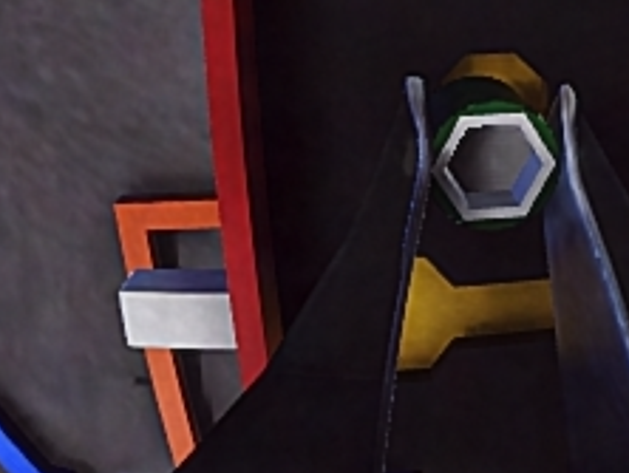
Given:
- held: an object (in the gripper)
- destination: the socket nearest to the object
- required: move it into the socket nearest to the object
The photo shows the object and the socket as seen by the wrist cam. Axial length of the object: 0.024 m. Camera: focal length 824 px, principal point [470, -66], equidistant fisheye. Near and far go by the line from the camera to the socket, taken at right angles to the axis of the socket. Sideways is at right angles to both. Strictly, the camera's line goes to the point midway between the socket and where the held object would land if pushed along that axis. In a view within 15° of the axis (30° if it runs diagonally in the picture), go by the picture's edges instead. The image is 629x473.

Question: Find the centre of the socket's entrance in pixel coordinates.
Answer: [491, 110]
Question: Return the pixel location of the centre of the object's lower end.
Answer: [475, 132]
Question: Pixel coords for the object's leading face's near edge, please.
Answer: [446, 83]
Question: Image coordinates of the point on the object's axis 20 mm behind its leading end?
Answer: [490, 160]
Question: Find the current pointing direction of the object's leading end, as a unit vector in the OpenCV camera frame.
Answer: [-0.12, 0.00, 0.99]
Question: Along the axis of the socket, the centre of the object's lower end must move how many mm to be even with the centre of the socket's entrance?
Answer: 16.6 mm
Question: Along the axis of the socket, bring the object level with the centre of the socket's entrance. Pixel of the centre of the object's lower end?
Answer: [465, 112]
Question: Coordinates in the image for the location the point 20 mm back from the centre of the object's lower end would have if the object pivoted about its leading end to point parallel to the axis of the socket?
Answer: [490, 162]
